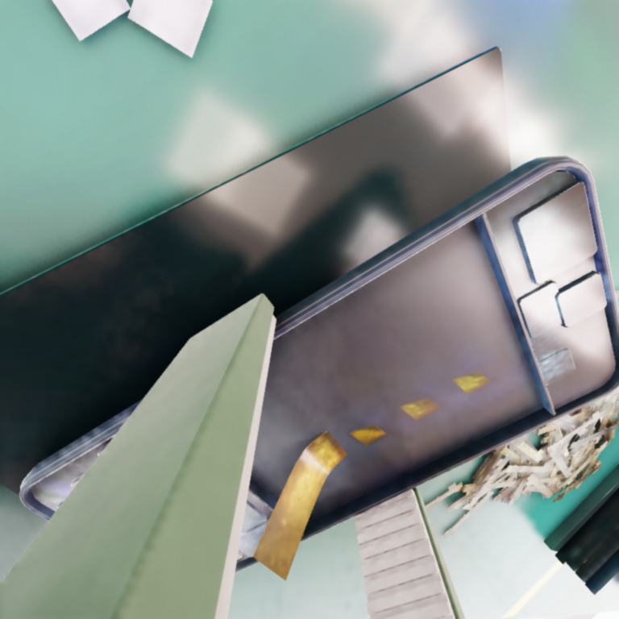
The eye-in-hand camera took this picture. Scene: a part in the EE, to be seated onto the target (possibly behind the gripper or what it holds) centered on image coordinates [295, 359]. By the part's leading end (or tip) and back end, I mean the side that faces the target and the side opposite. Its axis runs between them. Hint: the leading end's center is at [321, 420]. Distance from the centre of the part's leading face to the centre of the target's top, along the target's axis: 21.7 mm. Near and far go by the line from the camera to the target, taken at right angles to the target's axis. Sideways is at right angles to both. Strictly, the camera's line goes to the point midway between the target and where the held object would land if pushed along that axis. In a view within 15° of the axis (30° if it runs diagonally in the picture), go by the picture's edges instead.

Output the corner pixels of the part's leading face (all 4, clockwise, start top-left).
[19, 473], [561, 138], [612, 370], [189, 577]
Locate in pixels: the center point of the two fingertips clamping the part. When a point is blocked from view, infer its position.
[321, 409]
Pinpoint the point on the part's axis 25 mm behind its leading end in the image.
[334, 498]
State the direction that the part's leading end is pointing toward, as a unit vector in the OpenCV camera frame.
[-0.09, -0.41, 0.91]
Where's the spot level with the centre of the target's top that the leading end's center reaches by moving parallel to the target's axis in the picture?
[302, 380]
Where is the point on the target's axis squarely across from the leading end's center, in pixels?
[314, 397]
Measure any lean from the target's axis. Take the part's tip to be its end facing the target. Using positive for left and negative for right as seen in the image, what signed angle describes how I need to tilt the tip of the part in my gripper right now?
12°
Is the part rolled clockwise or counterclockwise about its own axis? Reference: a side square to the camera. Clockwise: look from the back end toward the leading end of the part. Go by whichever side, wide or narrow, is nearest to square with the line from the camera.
counterclockwise
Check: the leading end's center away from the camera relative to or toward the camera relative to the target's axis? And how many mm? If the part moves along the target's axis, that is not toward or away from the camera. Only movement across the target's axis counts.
away, 10 mm
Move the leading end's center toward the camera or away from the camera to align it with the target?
toward
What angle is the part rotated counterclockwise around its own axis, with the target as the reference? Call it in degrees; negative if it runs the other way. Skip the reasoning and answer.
8
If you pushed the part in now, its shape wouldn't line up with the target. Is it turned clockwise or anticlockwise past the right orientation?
It's turned anticlockwise past it.
